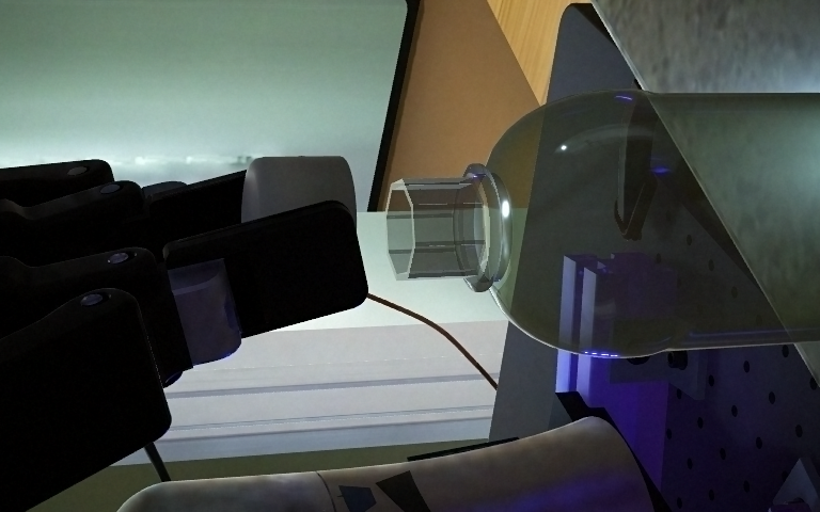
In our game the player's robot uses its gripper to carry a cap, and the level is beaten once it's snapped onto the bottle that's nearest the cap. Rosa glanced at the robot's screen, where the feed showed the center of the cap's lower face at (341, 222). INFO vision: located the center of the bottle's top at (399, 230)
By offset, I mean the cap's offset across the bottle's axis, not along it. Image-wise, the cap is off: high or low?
High
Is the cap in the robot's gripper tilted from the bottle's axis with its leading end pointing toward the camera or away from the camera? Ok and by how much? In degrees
toward, 1°
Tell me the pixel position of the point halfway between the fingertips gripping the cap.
(341, 226)
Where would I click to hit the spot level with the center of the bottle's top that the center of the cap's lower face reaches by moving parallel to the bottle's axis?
(399, 220)
